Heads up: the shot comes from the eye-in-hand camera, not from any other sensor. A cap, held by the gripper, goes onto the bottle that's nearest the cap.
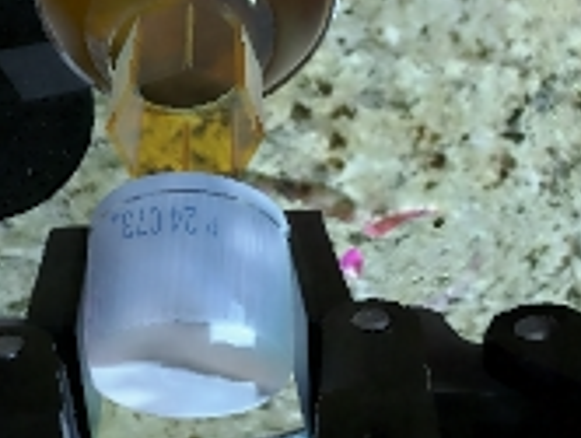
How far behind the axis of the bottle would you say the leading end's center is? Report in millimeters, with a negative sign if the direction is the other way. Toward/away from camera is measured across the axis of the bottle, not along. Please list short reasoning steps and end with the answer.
Leading end at (189, 233), bottle at (185, 132)
Gap along the axis ≈ 15.9 mm
Pushed straight on, it lands at (191, 173)
Its miss has a component of 39.8 px away from the viewer
Scale that way ≈ 5.04 px/mm
Offset = 39.8 / 5.04 = 7.9 mm
Answer: 7.9
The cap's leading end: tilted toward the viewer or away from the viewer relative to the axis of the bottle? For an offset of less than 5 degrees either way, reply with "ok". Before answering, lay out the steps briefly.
If it were straight, the cap would be seen about 39° from end-on
It's seen about 55° from end-on
Its back end leans 55 - 39 = 16° away from the viewer, so its leading end points toward the viewer
Answer: toward
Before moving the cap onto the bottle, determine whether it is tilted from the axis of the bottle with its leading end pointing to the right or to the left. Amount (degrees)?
left, 1 degree
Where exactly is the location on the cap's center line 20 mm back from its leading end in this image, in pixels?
(185, 348)
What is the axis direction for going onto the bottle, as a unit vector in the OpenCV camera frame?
[-0.01, -0.51, 0.86]
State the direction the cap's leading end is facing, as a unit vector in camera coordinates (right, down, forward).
[-0.01, -0.72, 0.69]
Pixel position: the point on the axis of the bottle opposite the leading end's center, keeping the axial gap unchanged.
(181, 192)
